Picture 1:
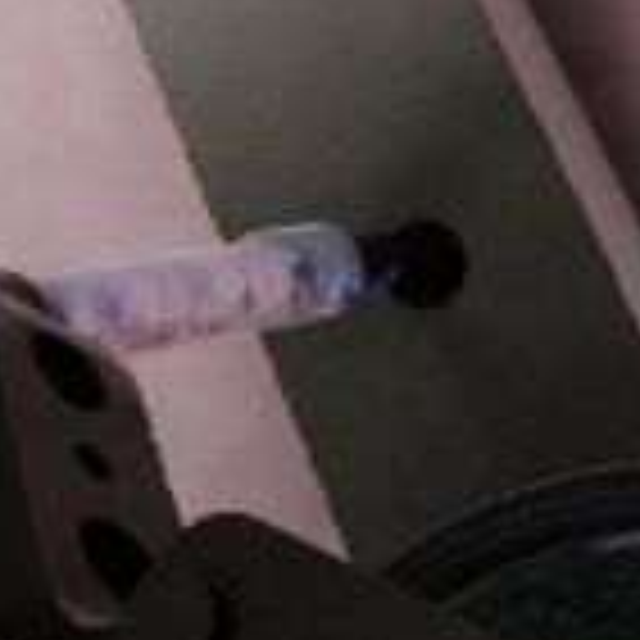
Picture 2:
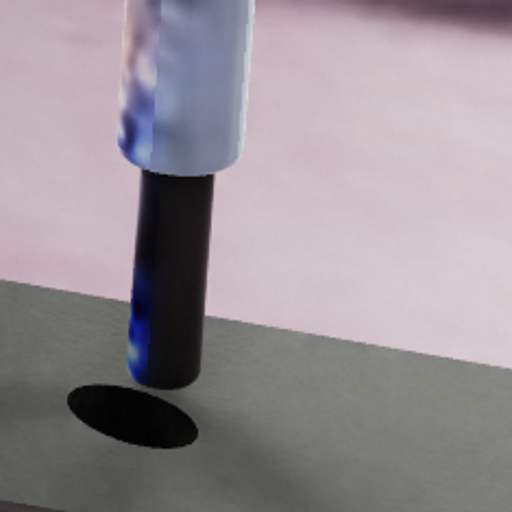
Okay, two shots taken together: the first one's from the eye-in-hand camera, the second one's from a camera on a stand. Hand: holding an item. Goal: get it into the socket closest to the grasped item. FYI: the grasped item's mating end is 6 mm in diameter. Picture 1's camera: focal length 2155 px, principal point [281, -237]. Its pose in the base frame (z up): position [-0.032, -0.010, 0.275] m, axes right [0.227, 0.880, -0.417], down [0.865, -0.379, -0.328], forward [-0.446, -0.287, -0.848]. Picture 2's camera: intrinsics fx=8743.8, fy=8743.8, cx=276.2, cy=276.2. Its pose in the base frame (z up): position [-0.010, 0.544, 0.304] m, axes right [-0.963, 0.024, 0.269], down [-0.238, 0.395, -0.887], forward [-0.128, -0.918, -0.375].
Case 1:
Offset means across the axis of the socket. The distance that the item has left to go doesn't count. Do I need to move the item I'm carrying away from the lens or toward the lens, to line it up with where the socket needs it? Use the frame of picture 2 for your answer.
I need to move it toward the lens.
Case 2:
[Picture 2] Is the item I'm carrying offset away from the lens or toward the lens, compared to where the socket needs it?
It's offset away from the lens.
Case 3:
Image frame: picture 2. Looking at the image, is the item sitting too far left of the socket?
No
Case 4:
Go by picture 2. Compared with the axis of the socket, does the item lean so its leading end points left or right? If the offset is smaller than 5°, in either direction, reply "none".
Right
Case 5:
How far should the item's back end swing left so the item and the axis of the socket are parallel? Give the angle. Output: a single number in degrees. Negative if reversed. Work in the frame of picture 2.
-12
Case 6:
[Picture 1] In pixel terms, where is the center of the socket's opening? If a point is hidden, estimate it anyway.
[423, 264]
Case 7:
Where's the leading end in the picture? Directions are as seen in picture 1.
[382, 256]
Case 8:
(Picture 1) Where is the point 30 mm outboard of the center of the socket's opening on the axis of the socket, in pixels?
[323, 227]
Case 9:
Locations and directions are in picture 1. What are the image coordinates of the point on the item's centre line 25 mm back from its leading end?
[304, 272]
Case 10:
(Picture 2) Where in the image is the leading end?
[162, 380]
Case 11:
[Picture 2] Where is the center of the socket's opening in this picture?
[132, 416]
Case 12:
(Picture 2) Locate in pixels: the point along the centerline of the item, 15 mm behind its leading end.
[175, 206]
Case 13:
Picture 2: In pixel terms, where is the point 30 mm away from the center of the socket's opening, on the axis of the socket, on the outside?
[233, 79]
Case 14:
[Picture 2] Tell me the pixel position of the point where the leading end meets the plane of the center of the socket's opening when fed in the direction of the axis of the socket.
[156, 400]
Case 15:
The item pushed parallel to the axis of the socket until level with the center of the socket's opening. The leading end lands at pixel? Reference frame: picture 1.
[388, 258]
